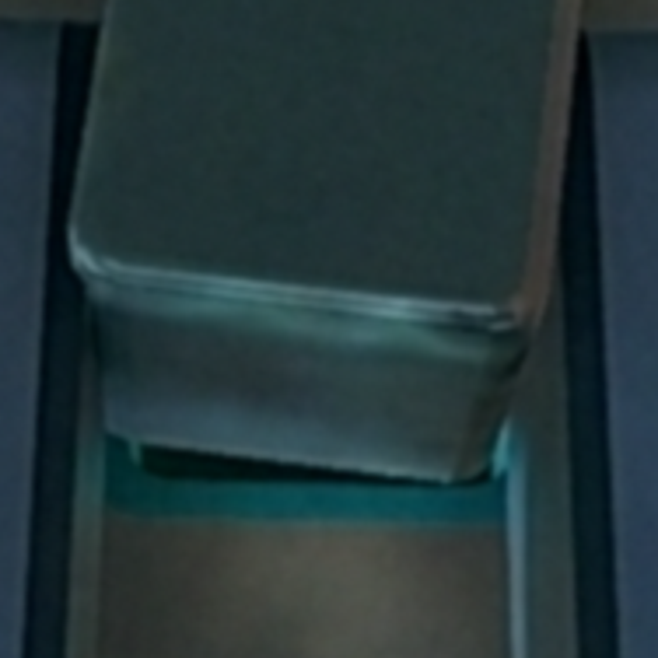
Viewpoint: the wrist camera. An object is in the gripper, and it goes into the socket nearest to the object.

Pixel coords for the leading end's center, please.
(314, 276)

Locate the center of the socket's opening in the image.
(324, 294)

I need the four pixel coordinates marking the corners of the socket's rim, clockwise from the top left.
(140, 105), (516, 116), (512, 488), (125, 479)

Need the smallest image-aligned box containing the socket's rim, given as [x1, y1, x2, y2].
[125, 105, 516, 488]

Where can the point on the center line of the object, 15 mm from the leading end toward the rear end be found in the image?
(327, 154)

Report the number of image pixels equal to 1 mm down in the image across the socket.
19.5

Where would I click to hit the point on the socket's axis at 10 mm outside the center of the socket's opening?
(329, 251)

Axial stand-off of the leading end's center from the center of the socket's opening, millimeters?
Can't tell exactly from nearly end-on: roughly 7 to 22 mm. A side view would settle it.

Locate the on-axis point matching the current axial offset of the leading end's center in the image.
(331, 229)

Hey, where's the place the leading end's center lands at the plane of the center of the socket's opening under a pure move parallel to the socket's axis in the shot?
(310, 337)

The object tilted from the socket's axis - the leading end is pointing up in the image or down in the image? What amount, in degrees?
7° down

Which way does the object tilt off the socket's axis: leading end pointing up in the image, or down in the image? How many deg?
7° down

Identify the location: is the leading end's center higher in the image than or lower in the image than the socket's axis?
lower

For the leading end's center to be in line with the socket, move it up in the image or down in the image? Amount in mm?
2.2 mm up

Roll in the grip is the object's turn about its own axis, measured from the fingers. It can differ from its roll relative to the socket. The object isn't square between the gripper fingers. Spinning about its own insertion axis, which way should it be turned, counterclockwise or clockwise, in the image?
counterclockwise

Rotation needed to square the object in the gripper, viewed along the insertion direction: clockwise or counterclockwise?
Counterclockwise

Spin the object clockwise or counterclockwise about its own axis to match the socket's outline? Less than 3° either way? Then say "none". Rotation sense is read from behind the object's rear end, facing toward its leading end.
counterclockwise

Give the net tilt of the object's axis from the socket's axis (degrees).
7
